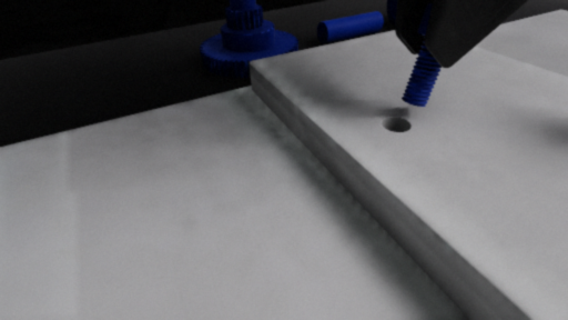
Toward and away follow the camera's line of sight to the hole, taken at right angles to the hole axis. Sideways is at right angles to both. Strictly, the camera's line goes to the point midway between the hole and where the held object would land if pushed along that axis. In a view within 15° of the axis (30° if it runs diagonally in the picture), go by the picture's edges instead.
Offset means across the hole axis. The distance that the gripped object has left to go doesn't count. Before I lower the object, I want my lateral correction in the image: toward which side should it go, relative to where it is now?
The left.
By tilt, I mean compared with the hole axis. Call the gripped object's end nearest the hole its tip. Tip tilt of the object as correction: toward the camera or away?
As correction, the tip should be tilted 13.3° away from the camera.
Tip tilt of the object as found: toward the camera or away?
As found, the tip is tilted 13.3° toward the camera.
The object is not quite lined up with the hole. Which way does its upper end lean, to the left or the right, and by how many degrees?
To the right, 5.8°
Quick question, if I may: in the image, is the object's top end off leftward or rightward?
It is off 5.8° rightward.
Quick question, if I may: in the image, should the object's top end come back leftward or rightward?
It should come back 5.8° leftward.
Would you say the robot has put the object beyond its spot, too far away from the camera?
Yes
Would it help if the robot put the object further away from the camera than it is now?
No
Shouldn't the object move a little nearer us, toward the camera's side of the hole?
Yes
